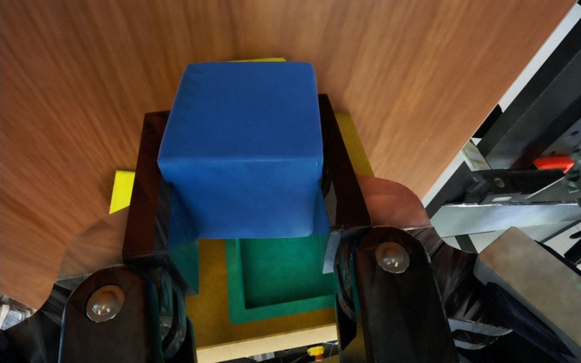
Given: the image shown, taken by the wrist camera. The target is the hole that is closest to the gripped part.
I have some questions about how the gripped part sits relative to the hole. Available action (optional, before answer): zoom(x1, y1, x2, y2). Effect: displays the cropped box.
zoom(90, 43, 410, 363)
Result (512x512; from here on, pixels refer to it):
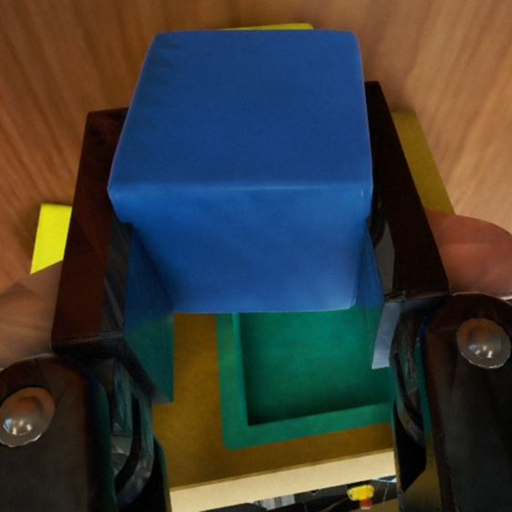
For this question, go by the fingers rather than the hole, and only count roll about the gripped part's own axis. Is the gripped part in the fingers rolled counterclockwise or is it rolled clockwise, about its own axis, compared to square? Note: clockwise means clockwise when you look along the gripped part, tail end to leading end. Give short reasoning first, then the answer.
Across its leading end, its midline runs from (179, 235) to (351, 233)
Square in the fingers, that would run from (178, 245) to (350, 223)
So it's rolled about 8° clockwise
Answer: Clockwise
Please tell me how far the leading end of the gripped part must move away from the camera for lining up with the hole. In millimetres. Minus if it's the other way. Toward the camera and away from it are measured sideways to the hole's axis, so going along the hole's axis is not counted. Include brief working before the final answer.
Leading end at (265, 234), hole at (311, 332)
Gap along the axis ≈ 34.6 mm
Pushed straight in, it lands at (278, 317)
Its miss has a component of 17.7 px farther from the camera
Scale that way ≈ 4.11 px/mm
Offset = 17.7 / 4.11 = 4.3 mm
Answer: -4.3
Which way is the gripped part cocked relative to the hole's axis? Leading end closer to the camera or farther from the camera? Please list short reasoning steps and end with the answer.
If it were straight, the gripped part would be seen about 34° from end-on
It's seen about 35° from end-on
Its tail end leans 35 - 34 = 1° farther from the camera, so its leading end points closer to the camera
Answer: Closer
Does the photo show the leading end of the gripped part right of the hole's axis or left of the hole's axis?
Left
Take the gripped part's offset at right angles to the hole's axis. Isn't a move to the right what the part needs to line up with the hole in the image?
Yes
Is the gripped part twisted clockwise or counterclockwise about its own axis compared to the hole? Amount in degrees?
9 degrees clockwise
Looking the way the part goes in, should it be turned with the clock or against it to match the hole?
Against it
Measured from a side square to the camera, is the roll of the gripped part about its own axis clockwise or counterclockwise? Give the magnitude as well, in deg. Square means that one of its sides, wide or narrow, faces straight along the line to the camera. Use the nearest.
9 degrees clockwise
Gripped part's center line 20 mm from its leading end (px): (254, 153)
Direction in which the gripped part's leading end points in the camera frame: [0.00, 0.59, 0.81]
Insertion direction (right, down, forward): [-0.01, 0.57, 0.82]
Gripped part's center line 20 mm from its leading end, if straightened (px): (254, 156)
